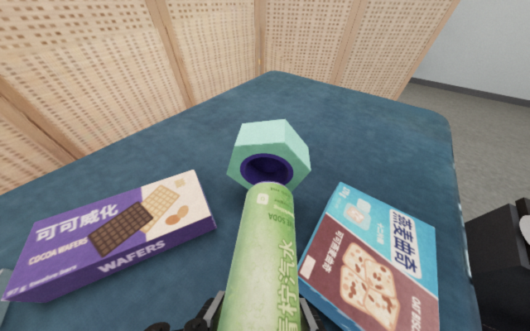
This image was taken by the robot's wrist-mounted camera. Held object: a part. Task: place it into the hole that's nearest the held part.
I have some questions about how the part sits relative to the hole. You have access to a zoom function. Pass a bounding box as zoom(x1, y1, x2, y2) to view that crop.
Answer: zoom(80, 31, 380, 331)
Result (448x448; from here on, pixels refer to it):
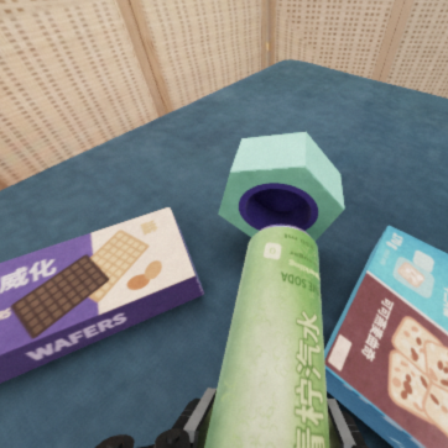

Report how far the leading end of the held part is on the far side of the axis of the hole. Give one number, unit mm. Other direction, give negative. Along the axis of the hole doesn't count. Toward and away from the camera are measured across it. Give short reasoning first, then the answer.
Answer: Leading end at [283, 244], hole at [278, 212]
Gap along the axis ≈ 31.7 mm
Pushed straight in, it lands at [286, 214]
Its miss has a component of 1.7 px away from the camera
Scale that way ≈ 0.7 px/mm
Offset = 1.7 / 0.7 = 2.4 mm
Final answer: +2.4

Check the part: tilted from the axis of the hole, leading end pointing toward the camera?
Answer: No

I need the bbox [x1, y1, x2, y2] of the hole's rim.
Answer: [245, 188, 310, 231]

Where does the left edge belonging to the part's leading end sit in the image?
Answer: [253, 241]

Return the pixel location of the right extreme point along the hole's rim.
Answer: [310, 215]

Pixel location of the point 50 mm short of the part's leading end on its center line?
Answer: [278, 302]

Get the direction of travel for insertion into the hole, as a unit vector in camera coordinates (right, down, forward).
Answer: [0.10, -0.73, 0.67]

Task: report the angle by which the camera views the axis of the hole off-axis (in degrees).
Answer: 50 deg

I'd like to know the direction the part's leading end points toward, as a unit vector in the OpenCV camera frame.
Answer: [0.08, -0.65, 0.75]

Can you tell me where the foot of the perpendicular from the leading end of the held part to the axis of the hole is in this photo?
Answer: [274, 241]
